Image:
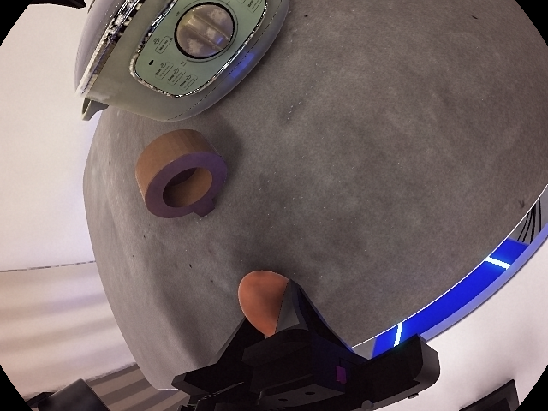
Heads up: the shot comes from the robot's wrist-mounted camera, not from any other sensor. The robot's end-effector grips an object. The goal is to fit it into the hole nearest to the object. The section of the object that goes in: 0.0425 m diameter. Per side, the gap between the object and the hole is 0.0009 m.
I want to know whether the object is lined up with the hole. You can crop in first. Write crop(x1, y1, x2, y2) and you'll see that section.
crop(90, 110, 340, 360)
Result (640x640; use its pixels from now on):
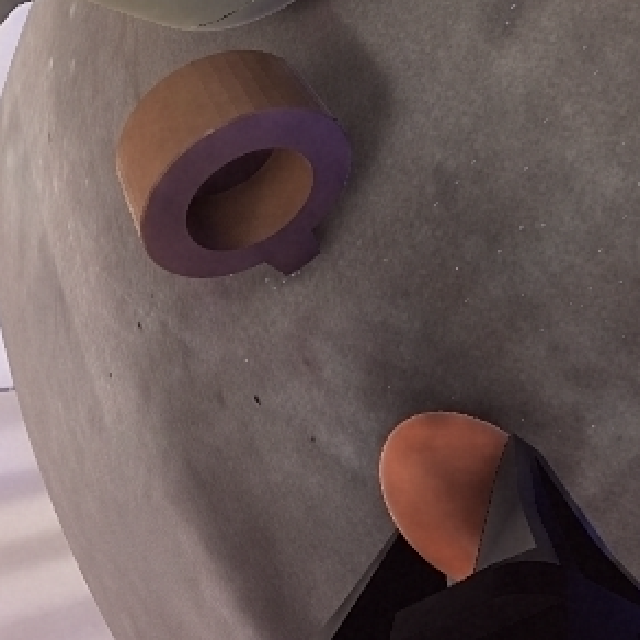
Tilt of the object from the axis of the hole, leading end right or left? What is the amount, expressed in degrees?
10 degrees left
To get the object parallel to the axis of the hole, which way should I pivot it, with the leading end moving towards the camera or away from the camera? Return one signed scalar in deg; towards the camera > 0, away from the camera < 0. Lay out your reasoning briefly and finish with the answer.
If it were straight, the object would be seen about 80° from end-on
It's seen about 80° from end-on
Its back end leans 80 - 80 = 0°
Answer: 0
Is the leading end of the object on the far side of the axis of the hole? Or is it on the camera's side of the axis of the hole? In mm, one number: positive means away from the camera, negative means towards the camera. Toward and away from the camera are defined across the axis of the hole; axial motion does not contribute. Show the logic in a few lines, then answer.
Leading end at (396, 428), hole at (251, 202)
Gap along the axis ≈ 79.2 mm
Pushed straight in, it lands at (270, 231)
Its miss has a component of 34.4 px away from the camera
Scale that way ≈ 1.74 px/mm
Offset = 34.4 / 1.74 = 19.8 mm
Answer: 19.8
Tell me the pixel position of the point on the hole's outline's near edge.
(228, 162)
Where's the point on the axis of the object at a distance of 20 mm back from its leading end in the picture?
(446, 476)
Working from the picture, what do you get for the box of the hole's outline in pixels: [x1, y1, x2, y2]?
[186, 147, 313, 250]
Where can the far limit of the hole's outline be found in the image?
(270, 235)
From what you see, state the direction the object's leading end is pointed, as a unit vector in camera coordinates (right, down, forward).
[-0.72, -0.62, 0.30]
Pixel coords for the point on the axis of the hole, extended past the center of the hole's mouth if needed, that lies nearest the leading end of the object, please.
(386, 419)
